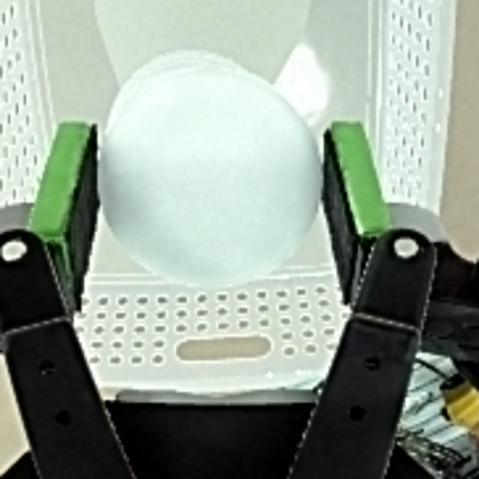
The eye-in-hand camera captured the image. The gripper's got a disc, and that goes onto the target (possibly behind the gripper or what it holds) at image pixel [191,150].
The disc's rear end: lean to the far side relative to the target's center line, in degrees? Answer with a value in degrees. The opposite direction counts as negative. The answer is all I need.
-17.5
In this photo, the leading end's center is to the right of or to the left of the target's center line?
right
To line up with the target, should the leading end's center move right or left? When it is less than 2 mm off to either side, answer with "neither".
left
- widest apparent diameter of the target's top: 173 px
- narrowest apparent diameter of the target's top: 154 px
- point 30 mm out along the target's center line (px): [187, 212]
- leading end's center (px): [210, 171]
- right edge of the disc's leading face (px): [316, 174]
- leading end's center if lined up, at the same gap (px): [190, 169]
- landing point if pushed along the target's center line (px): [210, 152]
